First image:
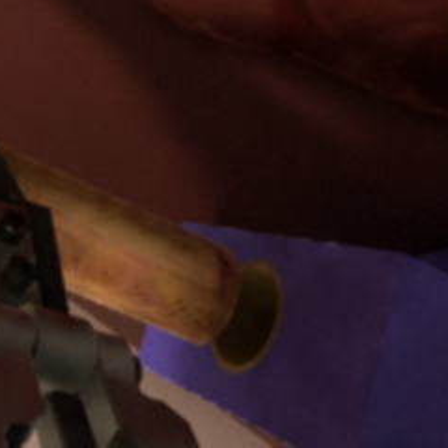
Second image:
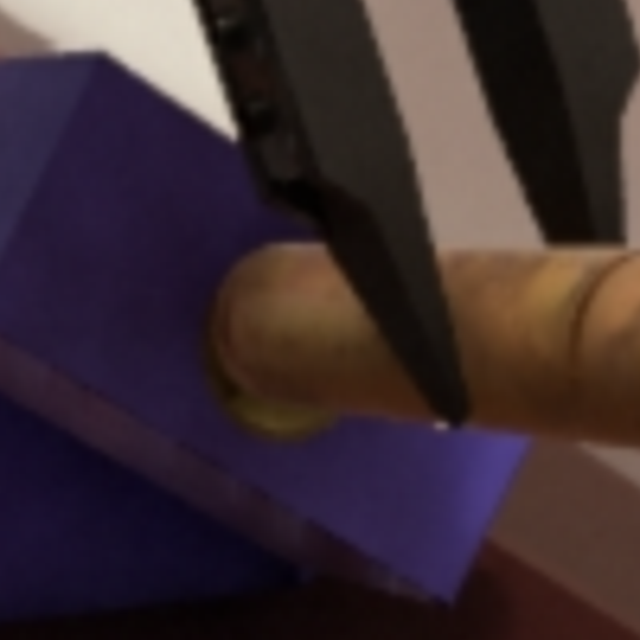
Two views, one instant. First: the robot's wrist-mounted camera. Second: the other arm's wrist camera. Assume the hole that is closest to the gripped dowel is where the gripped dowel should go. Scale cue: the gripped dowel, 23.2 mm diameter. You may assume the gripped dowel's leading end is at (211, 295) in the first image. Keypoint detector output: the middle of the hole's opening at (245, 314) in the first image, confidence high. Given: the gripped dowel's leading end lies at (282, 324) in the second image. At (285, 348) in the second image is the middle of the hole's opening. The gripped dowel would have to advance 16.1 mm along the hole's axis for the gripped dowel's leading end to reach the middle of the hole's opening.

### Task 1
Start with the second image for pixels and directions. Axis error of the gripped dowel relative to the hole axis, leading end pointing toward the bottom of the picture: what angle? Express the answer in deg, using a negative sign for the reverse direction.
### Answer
0.7

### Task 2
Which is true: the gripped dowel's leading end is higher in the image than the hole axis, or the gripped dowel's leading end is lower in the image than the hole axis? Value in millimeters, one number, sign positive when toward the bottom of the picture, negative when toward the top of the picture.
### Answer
-3.4

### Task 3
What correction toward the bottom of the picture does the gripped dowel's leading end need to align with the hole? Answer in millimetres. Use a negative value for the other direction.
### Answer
3.4

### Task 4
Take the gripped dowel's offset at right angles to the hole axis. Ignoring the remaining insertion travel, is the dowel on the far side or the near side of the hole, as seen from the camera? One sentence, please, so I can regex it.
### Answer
It is on the near side.

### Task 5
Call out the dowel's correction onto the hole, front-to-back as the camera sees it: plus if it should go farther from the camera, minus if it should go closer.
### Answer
+8.4 mm
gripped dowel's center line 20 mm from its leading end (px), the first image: (140, 263)
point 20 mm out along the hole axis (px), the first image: (178, 284)
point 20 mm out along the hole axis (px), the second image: (342, 355)
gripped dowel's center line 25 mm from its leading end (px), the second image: (357, 330)
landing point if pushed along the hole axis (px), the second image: (237, 320)
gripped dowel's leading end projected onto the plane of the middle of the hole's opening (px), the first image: (266, 320)
